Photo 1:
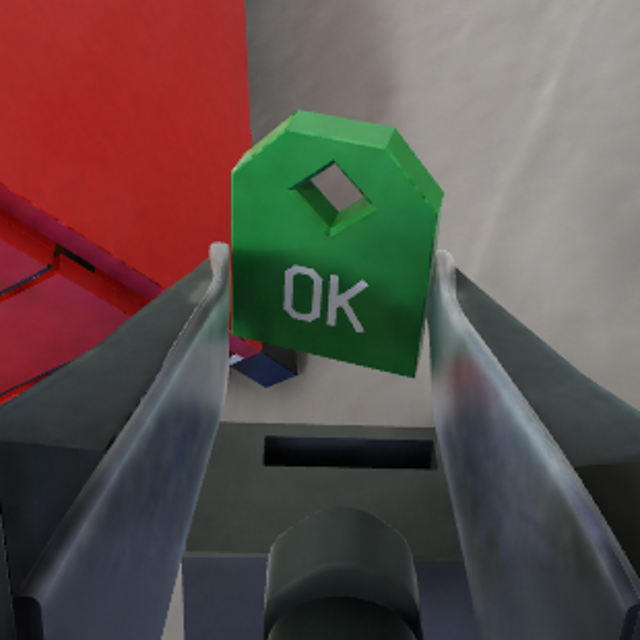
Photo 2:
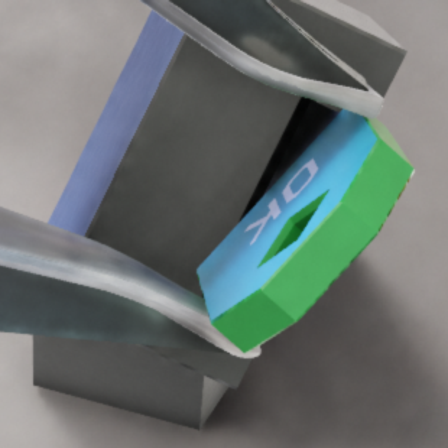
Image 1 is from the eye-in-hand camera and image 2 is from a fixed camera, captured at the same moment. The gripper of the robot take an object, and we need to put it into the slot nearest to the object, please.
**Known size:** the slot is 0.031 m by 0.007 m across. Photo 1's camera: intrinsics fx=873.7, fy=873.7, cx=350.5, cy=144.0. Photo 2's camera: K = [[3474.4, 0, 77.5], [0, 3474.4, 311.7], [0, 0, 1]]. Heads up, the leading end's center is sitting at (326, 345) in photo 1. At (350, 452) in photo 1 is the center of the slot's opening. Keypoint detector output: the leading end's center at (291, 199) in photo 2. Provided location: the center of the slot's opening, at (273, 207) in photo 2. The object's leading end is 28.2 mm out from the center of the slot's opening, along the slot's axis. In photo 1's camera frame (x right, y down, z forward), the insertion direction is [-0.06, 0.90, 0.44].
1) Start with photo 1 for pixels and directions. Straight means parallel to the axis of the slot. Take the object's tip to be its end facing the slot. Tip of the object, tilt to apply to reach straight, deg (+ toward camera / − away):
4.6°
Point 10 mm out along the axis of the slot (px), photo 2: (285, 223)
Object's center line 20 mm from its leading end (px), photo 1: (333, 244)
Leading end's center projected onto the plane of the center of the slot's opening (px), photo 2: (258, 155)

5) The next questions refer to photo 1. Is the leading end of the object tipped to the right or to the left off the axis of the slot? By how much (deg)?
Left, 0.5°

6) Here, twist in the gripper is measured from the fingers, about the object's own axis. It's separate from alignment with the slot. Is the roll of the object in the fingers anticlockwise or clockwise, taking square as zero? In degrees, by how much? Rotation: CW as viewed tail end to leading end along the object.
Clockwise, 15.4°

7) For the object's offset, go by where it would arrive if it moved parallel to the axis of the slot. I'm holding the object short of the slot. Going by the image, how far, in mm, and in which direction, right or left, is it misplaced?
5.3 mm, left
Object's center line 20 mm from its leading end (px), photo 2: (304, 229)
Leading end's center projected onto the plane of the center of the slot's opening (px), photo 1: (318, 474)
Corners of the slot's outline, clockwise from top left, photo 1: (264, 436), (433, 440), (438, 469), (262, 465)
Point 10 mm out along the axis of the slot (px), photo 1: (353, 410)
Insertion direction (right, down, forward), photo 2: [-0.10, -0.24, 0.97]

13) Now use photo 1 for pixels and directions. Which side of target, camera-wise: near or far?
Near.

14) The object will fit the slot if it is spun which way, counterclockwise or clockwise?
counterclockwise

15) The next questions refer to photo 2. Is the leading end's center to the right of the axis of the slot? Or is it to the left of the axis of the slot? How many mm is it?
Left, 2.2 mm

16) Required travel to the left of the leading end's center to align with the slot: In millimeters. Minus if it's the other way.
-2.2
